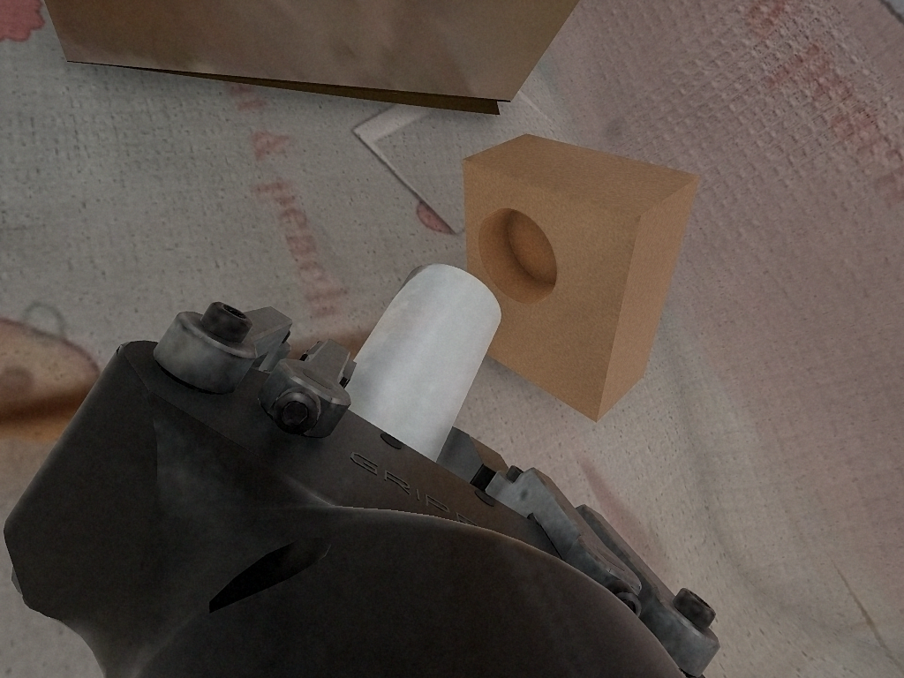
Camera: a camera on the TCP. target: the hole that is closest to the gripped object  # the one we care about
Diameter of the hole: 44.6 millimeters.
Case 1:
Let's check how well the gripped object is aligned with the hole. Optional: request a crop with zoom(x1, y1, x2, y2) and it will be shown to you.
zoom(270, 80, 650, 460)
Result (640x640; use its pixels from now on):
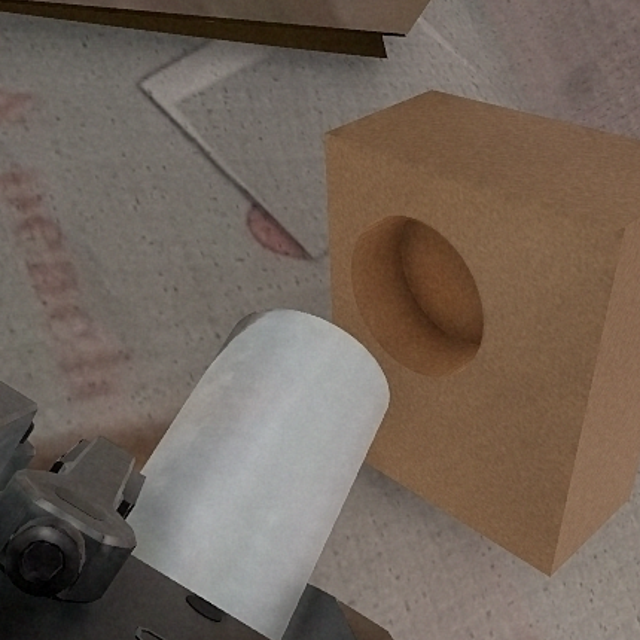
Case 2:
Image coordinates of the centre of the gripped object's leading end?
[308, 373]
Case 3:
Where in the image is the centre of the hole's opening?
[412, 299]
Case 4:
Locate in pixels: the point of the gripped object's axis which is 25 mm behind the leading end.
[264, 452]
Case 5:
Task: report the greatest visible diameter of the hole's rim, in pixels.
174
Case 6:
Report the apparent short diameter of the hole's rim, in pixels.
117
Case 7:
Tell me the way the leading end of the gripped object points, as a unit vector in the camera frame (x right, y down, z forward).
[0.39, -0.75, 0.53]
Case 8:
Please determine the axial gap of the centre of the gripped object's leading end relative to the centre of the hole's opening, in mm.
35.9
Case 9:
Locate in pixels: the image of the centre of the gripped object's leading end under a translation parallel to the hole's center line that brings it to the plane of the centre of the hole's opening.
[405, 314]
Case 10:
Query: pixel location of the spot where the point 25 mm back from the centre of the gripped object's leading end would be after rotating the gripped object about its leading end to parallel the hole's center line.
[228, 421]
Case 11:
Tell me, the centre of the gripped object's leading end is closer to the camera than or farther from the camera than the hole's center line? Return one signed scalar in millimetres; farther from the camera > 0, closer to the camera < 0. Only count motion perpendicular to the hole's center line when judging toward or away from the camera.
5.4
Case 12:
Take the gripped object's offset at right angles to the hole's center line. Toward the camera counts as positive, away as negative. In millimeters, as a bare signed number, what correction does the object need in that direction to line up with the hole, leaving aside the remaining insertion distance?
5.4
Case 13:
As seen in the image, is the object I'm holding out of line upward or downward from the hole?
downward
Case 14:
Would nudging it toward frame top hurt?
No
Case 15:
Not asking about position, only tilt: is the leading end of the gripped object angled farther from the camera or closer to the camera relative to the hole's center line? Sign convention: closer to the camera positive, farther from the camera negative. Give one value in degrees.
-8
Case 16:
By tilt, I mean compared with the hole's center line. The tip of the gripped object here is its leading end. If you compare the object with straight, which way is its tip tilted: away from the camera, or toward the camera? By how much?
Away from the camera, 8 degrees
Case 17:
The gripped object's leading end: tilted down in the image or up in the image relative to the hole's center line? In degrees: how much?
24° up
